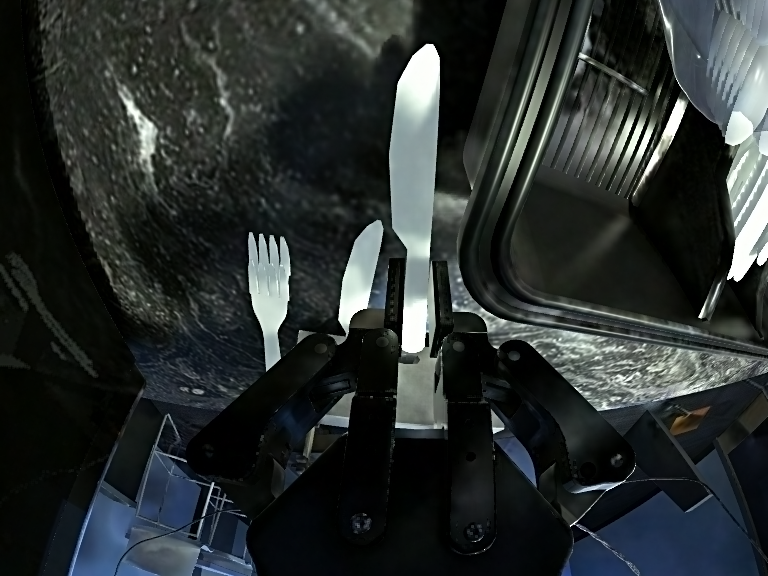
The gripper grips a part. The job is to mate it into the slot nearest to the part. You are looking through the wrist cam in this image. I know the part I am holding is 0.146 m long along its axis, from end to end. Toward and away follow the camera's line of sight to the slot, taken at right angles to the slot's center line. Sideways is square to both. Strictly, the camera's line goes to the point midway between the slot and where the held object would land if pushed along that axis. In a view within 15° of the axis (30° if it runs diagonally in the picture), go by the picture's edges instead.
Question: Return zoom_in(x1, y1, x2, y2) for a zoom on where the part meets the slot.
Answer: zoom_in(350, 290, 460, 400)
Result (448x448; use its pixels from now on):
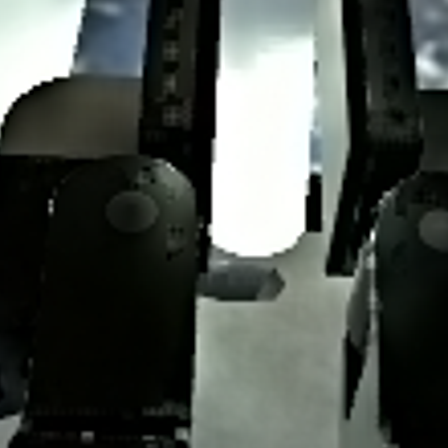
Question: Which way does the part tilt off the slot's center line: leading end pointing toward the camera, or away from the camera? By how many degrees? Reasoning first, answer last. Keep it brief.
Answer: Leading end at [254, 252]
30 mm back along its center line: [259, 99]
If it were straight, that would be at [310, 152]
The difference has a component of 27.9 px away from the camera
At about 7.45 px/mm, that's 27.9 / 7.45 = 3.7 mm
Its tail end leans asin(3.7 / 30) = 7° that way, so its leading end points toward the camera
Final answer: Toward, 7 degrees
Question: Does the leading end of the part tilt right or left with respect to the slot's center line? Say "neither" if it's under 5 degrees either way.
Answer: Right
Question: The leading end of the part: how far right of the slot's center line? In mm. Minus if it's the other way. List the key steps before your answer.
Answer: Leading end at [254, 252], slot at [225, 281]
Gap along the axis ≈ 10.7 mm
Pushed straight in, it lands at [237, 281]
Its miss has a component of 10.6 px right
Scale that way ≈ 7.17 px/mm
Offset = 10.6 / 7.17 = 1.5 mm
Final answer: 1.5
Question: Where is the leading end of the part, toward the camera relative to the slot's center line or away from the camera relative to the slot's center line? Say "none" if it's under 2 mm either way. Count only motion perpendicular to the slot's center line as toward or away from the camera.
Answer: none
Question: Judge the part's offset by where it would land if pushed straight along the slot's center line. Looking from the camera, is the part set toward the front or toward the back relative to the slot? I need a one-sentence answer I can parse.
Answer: It is set toward the back.
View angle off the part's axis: 36 degrees
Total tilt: 17 degrees
